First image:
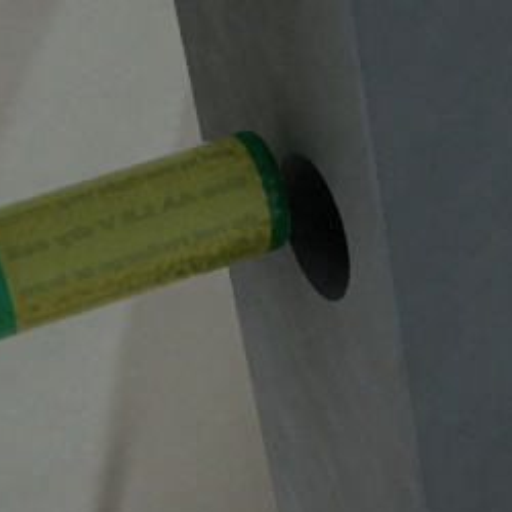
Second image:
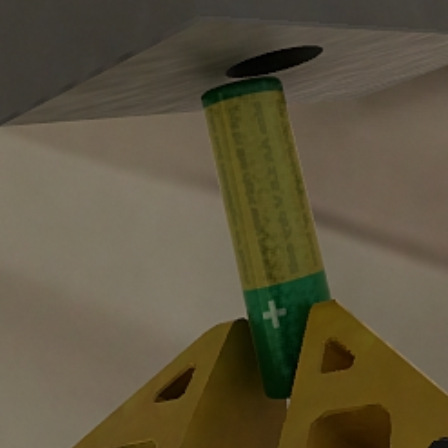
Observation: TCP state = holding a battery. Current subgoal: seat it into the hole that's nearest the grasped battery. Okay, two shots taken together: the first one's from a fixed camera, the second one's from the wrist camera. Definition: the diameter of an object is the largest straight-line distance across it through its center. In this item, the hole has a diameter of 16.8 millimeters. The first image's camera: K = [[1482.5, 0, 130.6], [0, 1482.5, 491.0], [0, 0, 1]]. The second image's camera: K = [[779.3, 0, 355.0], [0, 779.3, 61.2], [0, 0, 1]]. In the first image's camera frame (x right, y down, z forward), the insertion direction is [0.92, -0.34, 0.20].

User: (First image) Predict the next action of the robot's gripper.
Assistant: Move the battery 5.7 mm down in the image and 3.2 mm toward the camera. Then slide it straight in.
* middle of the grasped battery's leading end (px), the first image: [271, 187]
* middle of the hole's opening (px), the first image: [313, 227]
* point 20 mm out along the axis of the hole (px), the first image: [145, 284]
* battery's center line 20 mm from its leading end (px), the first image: [103, 241]
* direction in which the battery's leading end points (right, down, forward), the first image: [0.93, -0.33, 0.17]
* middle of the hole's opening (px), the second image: [274, 62]
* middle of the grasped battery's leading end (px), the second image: [239, 83]
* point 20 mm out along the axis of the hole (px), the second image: [305, 178]
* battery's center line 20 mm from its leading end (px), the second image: [266, 202]
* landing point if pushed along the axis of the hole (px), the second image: [236, 71]
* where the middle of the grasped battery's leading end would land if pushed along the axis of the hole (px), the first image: [287, 181]
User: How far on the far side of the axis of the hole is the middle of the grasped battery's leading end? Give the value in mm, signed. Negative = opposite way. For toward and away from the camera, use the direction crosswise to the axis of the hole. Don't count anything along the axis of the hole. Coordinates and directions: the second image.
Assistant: 0.0
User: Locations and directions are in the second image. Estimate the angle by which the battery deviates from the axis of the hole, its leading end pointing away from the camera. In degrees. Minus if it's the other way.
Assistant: -1
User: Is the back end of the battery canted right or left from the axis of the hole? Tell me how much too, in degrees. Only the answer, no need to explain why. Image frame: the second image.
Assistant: 1° left
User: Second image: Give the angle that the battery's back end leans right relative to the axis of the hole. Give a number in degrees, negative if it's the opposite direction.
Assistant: -1
